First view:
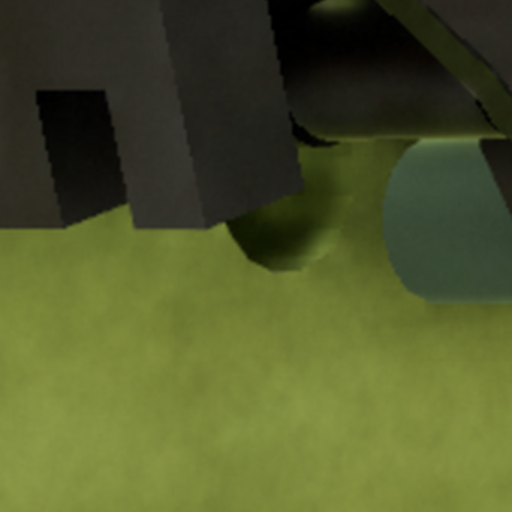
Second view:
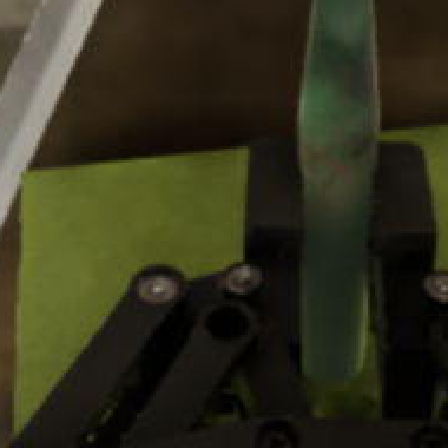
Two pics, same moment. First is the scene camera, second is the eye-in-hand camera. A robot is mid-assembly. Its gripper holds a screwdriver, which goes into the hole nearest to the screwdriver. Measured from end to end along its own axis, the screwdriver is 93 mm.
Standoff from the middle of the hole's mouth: 6 mm
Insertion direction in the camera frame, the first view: [-0.76, 0.07, 0.64]
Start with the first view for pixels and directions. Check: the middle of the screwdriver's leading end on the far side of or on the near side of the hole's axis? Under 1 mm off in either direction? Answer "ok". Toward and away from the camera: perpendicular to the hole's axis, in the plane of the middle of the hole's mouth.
Far side
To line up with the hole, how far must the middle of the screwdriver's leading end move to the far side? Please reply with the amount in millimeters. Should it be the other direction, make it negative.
-5
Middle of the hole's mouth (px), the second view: (349, 423)
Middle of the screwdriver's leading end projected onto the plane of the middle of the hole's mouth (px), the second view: (329, 393)
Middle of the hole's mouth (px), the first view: (286, 175)
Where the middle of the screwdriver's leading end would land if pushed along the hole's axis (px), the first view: (347, 219)
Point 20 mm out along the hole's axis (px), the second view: (353, 321)
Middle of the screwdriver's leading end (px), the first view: (426, 219)
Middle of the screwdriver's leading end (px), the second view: (330, 361)
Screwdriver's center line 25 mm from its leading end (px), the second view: (335, 231)
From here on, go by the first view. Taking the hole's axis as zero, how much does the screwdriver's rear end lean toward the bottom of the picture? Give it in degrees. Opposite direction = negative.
0
